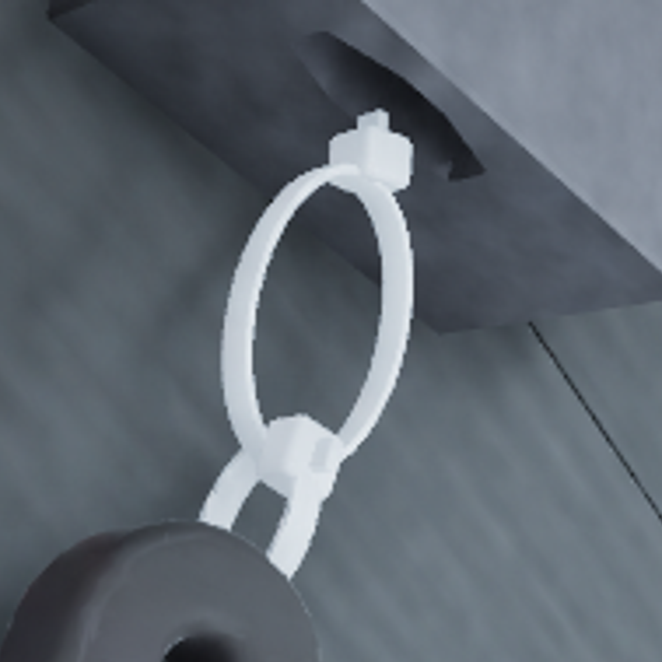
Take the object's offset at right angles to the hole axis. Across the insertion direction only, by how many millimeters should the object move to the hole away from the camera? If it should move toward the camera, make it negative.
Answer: -1.8 mm

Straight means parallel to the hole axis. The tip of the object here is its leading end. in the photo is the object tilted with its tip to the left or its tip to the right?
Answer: left

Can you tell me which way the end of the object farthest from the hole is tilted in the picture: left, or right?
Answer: Right

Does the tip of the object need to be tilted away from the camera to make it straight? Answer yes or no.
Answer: no

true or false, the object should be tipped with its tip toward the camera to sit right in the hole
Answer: true
